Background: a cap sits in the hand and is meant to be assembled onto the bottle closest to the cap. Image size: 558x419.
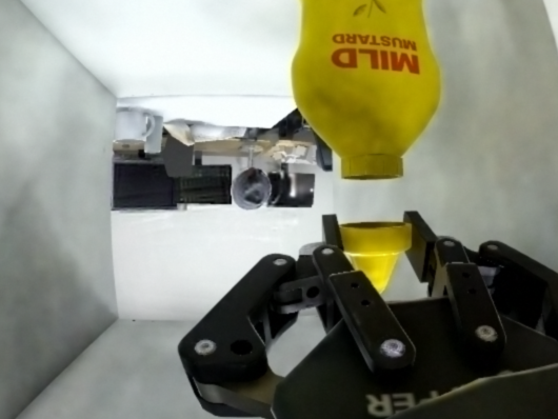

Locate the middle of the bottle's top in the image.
(371, 177)

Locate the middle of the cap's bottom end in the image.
(373, 224)

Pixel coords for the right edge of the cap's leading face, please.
(411, 223)

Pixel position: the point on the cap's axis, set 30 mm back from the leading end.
(373, 283)

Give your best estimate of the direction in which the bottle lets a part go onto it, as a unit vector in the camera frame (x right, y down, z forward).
[-0.02, -1.00, 0.03]

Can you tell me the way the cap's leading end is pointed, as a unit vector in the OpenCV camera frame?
[-0.03, -1.00, 0.00]

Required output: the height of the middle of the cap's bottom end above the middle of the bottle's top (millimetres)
24.0 mm

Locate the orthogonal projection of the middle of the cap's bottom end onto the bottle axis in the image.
(372, 224)

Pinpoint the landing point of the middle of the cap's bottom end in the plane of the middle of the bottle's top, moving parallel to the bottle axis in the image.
(372, 176)
